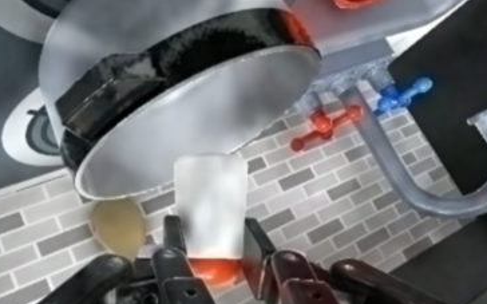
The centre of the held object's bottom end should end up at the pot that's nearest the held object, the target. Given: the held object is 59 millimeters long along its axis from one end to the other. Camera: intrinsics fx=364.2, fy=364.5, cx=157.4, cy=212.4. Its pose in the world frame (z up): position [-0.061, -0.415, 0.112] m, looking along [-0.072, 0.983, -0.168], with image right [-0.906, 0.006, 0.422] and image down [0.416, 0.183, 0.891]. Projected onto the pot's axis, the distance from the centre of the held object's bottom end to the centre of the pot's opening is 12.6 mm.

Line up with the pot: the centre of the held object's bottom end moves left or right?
left
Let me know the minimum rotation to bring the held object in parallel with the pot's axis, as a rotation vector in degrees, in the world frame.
[4, -26, 0]
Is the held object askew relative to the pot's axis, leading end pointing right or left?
right
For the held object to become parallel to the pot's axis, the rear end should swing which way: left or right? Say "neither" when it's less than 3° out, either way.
right
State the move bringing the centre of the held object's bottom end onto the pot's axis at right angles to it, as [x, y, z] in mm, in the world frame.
[0.9, 1.3, 0.0]
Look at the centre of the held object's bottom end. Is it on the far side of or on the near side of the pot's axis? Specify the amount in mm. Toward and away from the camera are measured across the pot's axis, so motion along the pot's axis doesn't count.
near side, 1.0 mm
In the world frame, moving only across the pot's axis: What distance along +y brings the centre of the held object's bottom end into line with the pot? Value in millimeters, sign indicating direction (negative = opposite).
+1.3
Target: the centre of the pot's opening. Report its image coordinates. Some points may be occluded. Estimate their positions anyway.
[196, 140]
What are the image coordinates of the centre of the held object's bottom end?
[210, 161]
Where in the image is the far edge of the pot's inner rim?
[209, 164]
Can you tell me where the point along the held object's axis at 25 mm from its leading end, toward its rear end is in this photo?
[209, 213]
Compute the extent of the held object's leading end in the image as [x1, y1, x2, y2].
[174, 151, 247, 169]
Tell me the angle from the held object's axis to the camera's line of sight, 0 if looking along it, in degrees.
75°
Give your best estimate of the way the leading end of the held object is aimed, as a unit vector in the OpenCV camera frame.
[0.03, -0.99, 0.11]
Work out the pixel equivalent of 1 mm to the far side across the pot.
0.6
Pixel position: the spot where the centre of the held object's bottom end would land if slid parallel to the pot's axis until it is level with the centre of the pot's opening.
[198, 138]
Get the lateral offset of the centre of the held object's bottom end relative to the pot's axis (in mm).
1.6 mm
